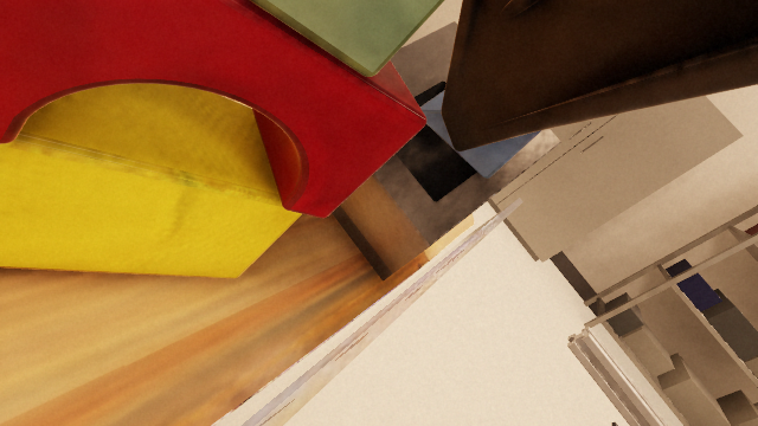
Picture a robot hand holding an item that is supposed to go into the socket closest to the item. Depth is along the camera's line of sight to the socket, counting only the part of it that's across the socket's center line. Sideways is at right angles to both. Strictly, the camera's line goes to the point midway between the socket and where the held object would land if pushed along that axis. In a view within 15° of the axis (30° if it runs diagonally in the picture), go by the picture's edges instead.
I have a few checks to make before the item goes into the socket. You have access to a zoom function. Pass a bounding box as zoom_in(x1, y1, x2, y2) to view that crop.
zoom_in(280, 0, 630, 350)
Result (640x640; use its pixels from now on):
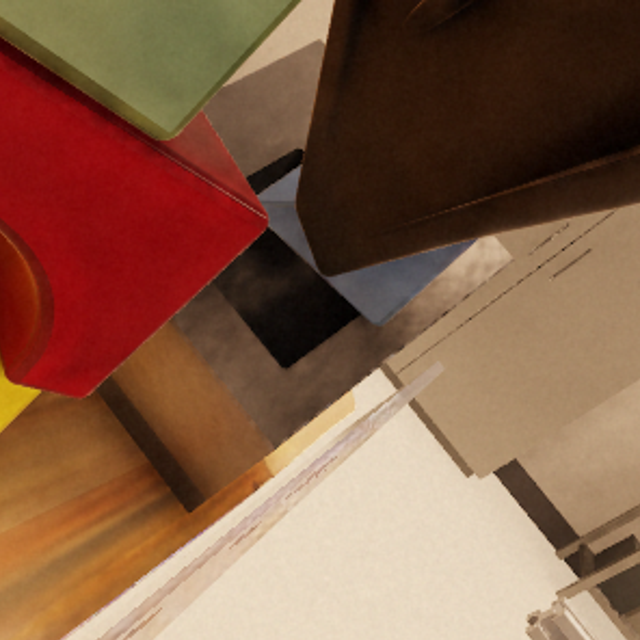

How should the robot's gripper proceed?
Tilt the item's tail end 8° towards the camera, pivoting on its leading end. Twist it 6° clockwise, as seen from its tail end. Shift the item 5.9 mm left and 9.9 mm towards the camera. Then push it straight in.

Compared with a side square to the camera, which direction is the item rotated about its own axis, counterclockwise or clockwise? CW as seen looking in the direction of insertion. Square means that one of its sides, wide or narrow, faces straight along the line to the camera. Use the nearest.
Clockwise

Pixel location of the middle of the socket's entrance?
(292, 251)

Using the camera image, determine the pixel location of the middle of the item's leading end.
(359, 226)

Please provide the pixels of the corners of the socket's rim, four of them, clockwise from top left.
(165, 223), (299, 146), (411, 277), (284, 371)

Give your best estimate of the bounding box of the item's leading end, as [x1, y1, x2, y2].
[243, 135, 464, 332]

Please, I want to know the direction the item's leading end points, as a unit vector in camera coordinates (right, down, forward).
[-0.30, 0.45, 0.84]

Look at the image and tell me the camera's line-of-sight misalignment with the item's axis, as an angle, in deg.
50°

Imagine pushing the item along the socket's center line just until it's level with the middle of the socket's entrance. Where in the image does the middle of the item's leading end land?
(351, 236)
